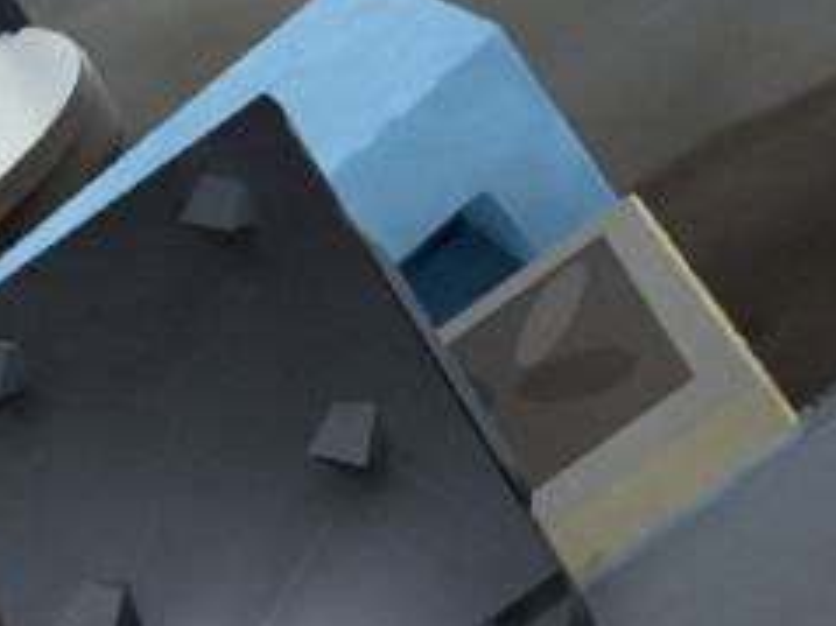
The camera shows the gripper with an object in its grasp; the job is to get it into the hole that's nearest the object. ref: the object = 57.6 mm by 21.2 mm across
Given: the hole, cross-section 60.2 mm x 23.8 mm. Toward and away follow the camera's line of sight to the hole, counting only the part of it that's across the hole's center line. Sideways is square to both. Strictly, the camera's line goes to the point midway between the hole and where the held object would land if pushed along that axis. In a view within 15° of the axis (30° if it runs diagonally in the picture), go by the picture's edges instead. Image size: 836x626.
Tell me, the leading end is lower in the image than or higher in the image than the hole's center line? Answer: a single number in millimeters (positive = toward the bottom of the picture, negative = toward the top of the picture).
-14.2
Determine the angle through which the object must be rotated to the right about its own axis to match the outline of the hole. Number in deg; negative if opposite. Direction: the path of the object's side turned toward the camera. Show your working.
Across its leading end, its midline runs from [348, 466] to [668, 239]
Matched to the hole, that would run from [347, 465] to [668, 240]
So it's rolled about 1° to the left
=> 1
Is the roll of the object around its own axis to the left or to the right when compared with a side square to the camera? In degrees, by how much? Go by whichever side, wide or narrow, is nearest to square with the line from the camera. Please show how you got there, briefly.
Across its leading end, its midline runs from [348, 466] to [668, 239]
Square to the camera, that would run from [326, 435] to [685, 272]
So it's rolled about 13° to the left
=> 13° left
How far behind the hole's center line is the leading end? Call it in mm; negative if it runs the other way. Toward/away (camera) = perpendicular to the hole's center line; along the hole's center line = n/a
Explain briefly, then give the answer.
Leading end at [507, 353], hole at [382, 368]
Gap along the axis ≈ 18.9 mm
Pushed straight in, it lands at [455, 309]
Its miss has a component of 14.0 px away from the viewer
Scale that way ≈ 5.51 px/mm
Offset = 14.0 / 5.51 = 2.5 mm
=> 2.5
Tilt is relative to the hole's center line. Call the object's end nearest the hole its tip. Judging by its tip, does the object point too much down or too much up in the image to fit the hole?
up
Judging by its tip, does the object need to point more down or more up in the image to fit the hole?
down
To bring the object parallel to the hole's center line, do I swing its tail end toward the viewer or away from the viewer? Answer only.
away
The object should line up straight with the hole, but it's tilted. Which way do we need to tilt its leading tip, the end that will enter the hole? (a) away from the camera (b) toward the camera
b
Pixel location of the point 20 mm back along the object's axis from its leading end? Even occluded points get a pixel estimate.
[540, 425]
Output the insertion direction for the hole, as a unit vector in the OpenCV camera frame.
[-0.47, -0.28, 0.84]
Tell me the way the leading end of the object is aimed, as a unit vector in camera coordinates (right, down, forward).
[-0.26, -0.40, 0.88]
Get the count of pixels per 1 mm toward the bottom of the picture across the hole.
6.6
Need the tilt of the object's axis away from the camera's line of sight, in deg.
32
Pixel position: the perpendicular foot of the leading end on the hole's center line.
[430, 416]
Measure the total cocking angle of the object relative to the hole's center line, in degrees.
14
